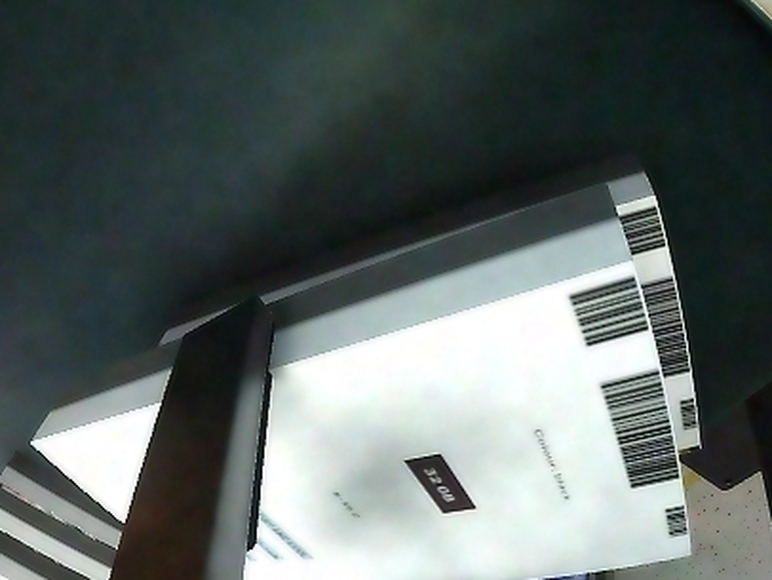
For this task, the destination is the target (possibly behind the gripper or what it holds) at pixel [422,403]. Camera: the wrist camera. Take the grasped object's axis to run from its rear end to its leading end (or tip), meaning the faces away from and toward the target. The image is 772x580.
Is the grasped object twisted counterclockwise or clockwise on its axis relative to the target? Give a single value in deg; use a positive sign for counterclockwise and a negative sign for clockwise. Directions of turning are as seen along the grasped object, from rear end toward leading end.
1
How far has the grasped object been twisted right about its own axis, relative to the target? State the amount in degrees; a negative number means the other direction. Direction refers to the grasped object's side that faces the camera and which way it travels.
-1
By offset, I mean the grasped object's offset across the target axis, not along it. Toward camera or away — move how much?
7.8 mm away from the camera.
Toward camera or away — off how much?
7.8 mm toward the camera.
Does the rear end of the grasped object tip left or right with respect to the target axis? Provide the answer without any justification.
Right
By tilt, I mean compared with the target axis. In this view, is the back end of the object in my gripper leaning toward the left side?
No
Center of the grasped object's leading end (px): [355, 432]
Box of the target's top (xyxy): [149, 194, 702, 508]
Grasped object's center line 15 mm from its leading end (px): [343, 479]
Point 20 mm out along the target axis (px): [411, 458]
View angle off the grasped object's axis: 52 degrees
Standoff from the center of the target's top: 21.9 mm
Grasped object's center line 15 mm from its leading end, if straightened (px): [341, 479]
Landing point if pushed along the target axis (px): [372, 372]
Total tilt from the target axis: 2 degrees
